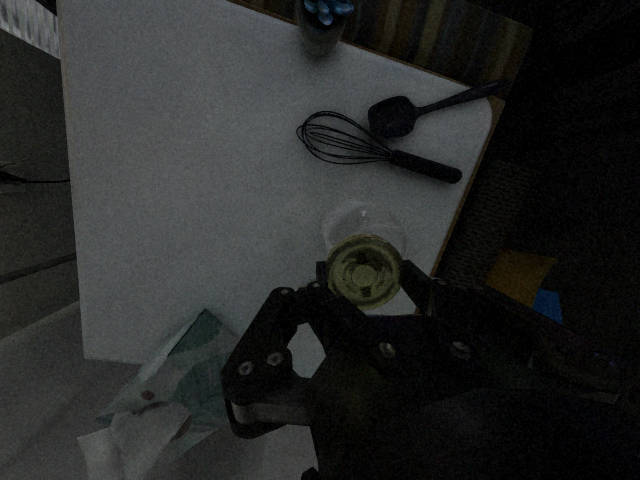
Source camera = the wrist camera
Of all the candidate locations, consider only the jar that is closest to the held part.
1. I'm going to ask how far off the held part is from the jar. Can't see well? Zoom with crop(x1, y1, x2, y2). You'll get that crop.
crop(280, 150, 490, 360)
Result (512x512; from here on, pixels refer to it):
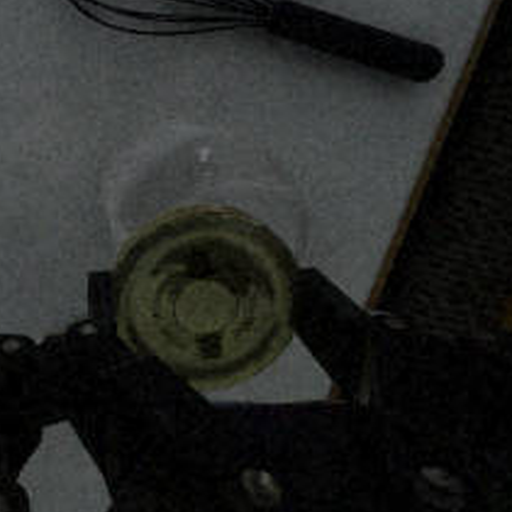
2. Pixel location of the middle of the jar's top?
(249, 263)
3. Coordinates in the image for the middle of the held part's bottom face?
(198, 293)
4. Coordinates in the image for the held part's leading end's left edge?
(104, 294)
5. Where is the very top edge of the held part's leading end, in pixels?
(204, 202)
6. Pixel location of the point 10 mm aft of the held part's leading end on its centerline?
(204, 306)
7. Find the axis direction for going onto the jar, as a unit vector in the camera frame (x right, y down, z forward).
[-0.08, -0.26, 0.96]
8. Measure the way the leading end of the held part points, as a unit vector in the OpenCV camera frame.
[-0.01, -0.29, 0.96]
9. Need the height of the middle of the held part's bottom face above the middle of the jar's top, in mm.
4.1 mm
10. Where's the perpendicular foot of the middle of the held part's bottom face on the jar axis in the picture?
(253, 267)
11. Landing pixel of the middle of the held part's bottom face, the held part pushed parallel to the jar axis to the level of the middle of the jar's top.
(194, 288)
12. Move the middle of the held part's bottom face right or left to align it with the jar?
Right
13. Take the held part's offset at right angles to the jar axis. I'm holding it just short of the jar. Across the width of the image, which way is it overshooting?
To the left.
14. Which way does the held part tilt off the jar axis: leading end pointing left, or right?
Right
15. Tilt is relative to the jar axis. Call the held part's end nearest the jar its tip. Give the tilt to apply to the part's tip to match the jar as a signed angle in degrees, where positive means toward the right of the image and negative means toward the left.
-4°
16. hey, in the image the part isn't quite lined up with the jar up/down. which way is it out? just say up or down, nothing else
down
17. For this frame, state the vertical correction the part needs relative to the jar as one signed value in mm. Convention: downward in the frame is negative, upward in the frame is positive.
+9.0 mm
